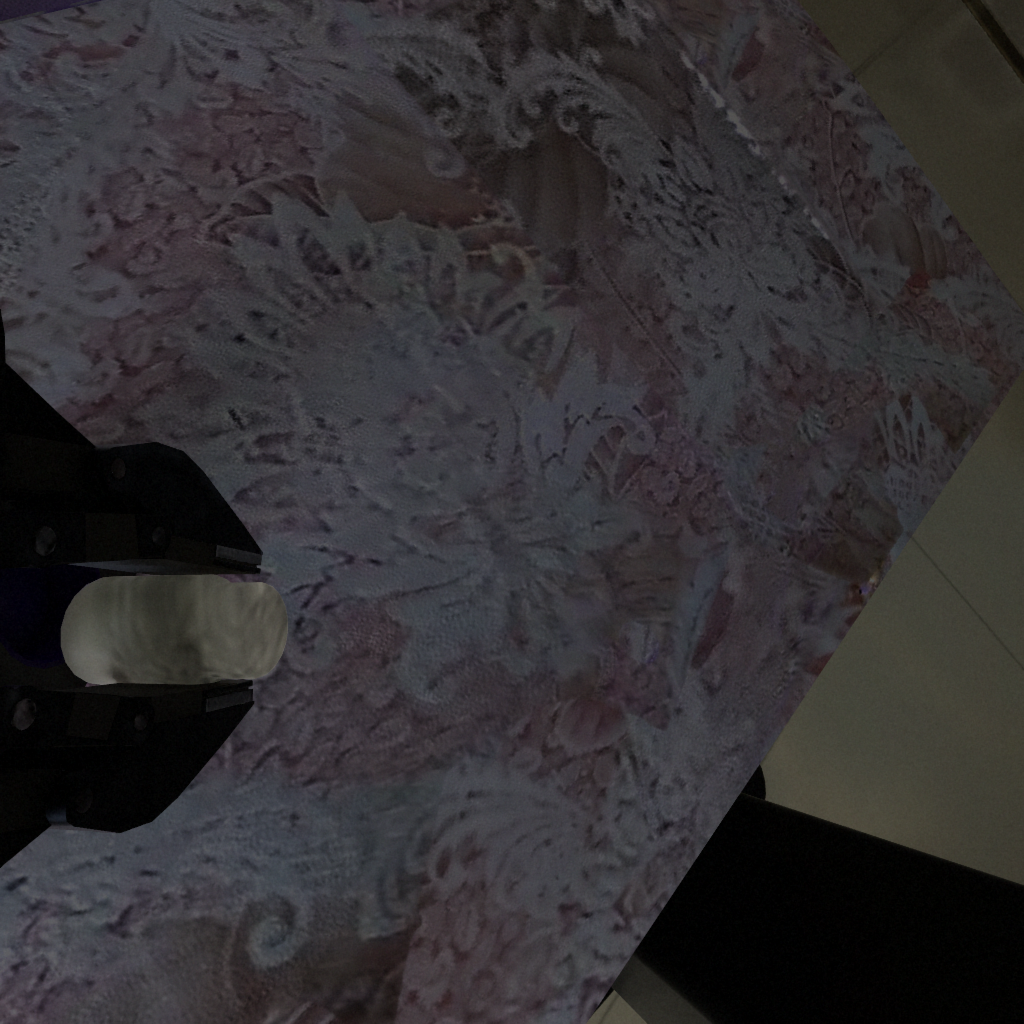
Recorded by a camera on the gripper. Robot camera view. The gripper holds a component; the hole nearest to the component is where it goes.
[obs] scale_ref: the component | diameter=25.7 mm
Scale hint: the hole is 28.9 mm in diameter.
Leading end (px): (103, 629)
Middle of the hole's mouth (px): (52, 597)
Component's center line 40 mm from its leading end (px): (249, 629)
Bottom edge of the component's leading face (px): (99, 683)
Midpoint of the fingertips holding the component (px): (198, 626)
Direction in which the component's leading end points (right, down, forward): [-0.98, 0.04, 0.21]
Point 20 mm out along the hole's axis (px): (135, 594)
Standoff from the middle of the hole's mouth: 3.9 mm
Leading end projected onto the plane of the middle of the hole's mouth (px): (88, 630)
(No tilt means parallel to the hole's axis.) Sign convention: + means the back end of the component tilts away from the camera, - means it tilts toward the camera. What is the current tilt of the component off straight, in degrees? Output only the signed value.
-6.7
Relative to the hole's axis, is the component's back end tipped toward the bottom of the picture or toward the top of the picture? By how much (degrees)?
Down, 1.4°
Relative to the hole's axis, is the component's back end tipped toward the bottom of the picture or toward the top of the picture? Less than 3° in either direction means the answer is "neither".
neither
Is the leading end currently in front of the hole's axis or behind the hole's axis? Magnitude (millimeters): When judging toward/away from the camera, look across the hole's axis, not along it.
Behind, 11.6 mm
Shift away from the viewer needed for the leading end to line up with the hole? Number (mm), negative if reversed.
-11.6
